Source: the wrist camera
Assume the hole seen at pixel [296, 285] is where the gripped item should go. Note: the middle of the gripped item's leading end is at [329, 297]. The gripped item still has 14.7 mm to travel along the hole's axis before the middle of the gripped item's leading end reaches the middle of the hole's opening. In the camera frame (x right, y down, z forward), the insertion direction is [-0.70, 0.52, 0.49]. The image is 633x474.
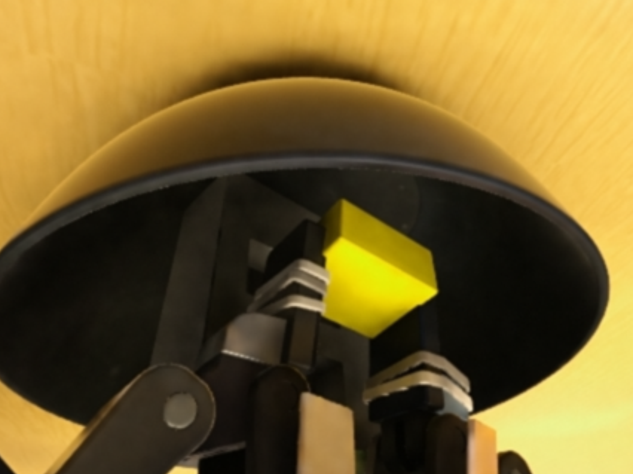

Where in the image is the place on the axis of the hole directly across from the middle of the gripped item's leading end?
[326, 264]
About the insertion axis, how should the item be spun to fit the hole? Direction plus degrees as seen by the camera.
CCW 8°
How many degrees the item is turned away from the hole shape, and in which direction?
8° clockwise
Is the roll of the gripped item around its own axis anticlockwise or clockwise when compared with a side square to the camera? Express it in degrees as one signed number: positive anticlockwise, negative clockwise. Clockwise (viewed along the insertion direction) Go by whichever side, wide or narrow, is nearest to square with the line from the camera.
36
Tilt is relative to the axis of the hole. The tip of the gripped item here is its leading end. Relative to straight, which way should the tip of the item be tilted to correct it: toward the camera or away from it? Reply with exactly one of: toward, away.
toward
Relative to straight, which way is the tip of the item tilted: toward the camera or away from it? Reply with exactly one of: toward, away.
away
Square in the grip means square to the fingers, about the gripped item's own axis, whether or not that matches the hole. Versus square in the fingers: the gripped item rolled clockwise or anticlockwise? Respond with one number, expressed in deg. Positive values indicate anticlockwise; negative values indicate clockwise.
-5
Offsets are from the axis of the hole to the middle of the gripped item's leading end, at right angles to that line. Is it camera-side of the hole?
Yes.
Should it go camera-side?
No.
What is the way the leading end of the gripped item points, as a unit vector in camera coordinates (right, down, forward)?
[-0.61, 0.59, 0.53]
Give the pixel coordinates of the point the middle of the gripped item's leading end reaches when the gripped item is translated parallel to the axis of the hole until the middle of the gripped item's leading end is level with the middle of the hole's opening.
[297, 318]
